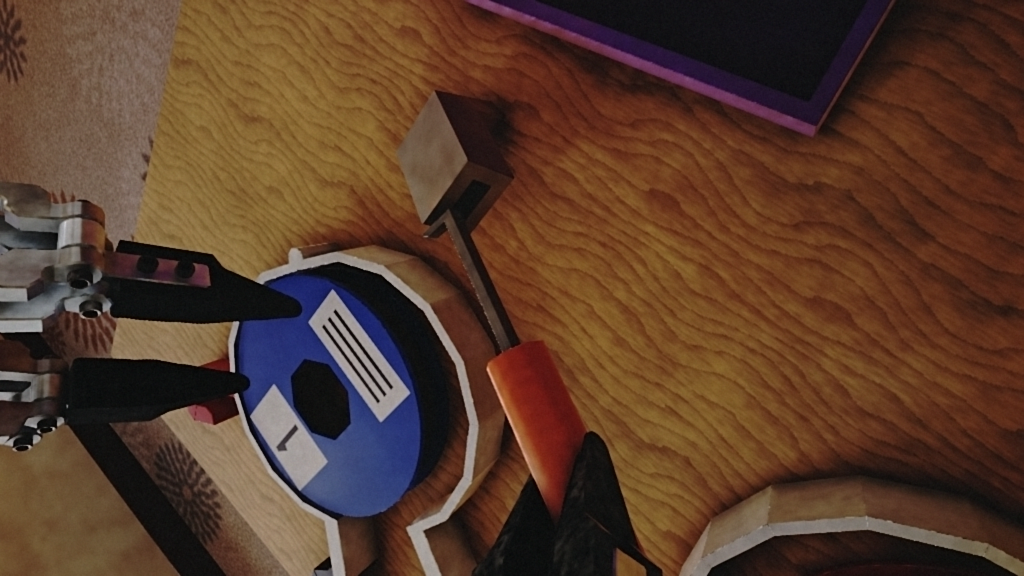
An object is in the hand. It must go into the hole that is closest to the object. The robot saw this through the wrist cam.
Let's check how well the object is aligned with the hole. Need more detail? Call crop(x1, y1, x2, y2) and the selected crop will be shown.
crop(330, 90, 610, 370)
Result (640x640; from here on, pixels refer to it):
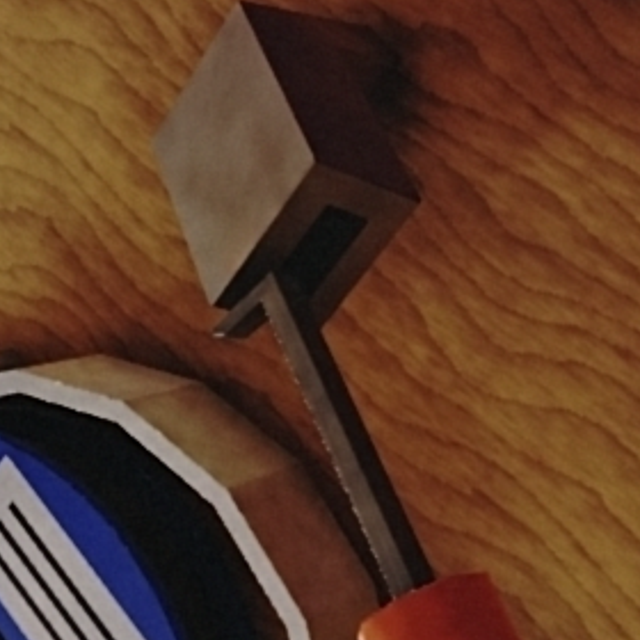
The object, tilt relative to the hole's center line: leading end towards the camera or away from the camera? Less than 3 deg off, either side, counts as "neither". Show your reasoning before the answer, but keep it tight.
If it were straight, the object would be seen about 46° from end-on
It's seen about 61° from end-on
Its rear end leans 61 - 46 = 15° away from the camera, so its leading end points towards the camera
Answer: Towards
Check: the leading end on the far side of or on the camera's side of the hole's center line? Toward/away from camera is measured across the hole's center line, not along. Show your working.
Leading end at [251, 301], hole at [316, 255]
Gap along the axis ≈ 1.7 mm
Pushed straight in, it lands at [248, 293]
Its miss has a component of 8.9 px away from the camera
Scale that way ≈ 5.04 px/mm
Offset = 8.9 / 5.04 = 1.8 mm
Answer: Far side
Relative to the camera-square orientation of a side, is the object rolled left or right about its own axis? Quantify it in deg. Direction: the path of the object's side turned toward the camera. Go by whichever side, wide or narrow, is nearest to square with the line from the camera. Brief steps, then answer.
Across its leading end, its midline runs from [220, 329] to [284, 271]
Square to the camera, that would run from [205, 321] to [297, 281]
So it's rolled about 36° left
Answer: 36 deg left
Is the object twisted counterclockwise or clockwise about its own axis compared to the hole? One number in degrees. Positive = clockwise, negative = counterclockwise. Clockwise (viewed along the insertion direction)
6
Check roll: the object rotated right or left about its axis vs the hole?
Right
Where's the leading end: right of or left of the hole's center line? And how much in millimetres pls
10.8 mm left
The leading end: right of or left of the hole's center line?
Left
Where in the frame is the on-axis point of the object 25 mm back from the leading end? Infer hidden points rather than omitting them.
[319, 453]
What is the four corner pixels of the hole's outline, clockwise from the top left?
[327, 204], [369, 219], [305, 303], [263, 290]
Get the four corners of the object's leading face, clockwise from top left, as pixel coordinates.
[208, 327], [271, 269], [296, 274], [233, 331]
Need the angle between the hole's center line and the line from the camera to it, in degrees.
46
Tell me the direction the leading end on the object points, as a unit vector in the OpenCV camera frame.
[-0.41, -0.85, 0.33]
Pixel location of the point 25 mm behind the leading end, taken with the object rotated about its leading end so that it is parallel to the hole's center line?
[304, 434]
